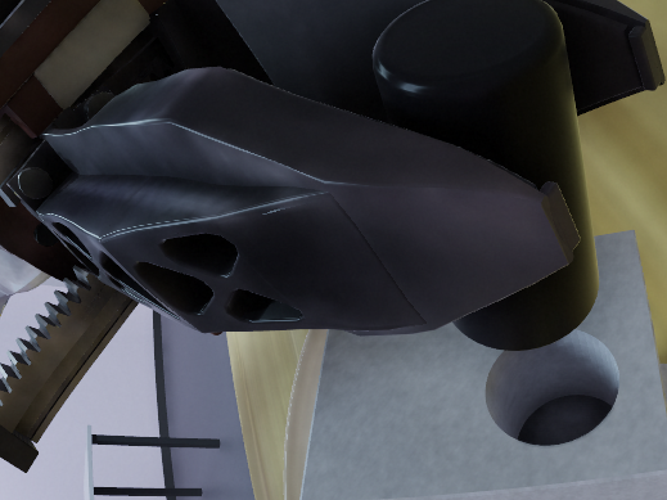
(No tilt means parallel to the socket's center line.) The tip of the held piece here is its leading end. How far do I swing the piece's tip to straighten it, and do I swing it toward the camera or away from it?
5°, toward the camera
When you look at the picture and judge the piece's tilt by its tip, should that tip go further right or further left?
The tip should go further right.
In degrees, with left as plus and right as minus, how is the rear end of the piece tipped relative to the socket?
-4°
